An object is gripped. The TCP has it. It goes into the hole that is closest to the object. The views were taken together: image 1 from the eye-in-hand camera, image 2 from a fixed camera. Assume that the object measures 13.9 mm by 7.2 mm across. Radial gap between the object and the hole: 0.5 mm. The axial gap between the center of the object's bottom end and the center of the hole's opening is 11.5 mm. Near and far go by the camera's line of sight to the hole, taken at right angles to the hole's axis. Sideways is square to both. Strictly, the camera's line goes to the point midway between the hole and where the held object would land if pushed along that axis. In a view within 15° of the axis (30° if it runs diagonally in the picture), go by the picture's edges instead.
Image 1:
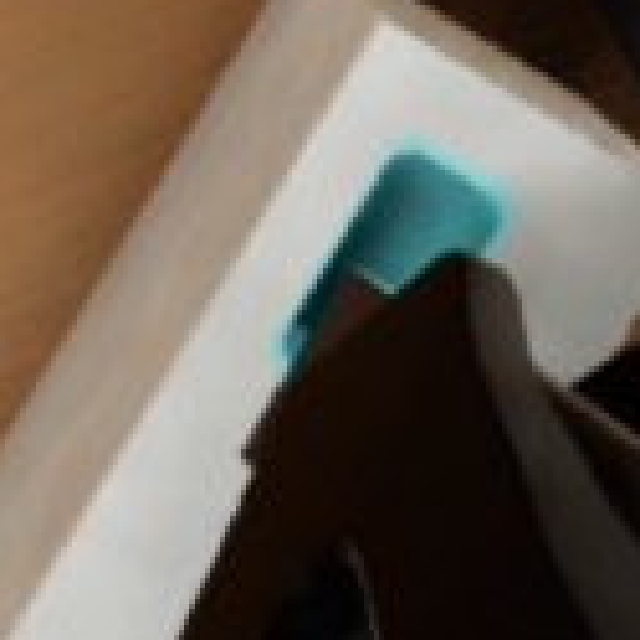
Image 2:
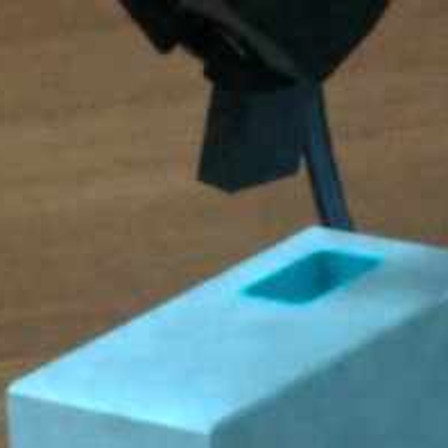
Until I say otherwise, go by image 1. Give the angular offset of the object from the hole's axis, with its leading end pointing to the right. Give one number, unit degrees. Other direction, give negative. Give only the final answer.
-11
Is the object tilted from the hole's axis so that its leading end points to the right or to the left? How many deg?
left, 11°
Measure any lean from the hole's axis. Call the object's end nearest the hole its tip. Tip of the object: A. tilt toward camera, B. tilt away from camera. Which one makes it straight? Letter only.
B
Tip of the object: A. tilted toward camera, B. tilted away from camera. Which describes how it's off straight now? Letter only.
A
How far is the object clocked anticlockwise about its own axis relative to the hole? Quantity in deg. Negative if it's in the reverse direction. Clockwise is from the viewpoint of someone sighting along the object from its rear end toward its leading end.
-2
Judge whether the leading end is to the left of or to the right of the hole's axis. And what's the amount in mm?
left, 6 mm
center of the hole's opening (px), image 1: [392, 279]
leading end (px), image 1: [325, 376]
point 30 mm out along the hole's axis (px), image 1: [503, 459]
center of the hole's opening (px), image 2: [312, 276]
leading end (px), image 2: [247, 176]
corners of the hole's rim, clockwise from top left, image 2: [237, 293], [319, 249], [385, 260], [303, 305]
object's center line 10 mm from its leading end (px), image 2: [264, 82]
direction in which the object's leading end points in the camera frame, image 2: [-0.15, 0.90, 0.41]
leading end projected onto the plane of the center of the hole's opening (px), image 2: [253, 284]
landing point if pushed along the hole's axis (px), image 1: [296, 312]
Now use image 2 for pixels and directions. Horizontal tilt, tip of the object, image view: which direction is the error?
Left
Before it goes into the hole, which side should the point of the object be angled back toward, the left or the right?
It should be angled back toward the right.
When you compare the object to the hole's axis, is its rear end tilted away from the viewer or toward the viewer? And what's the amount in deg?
toward, 1°
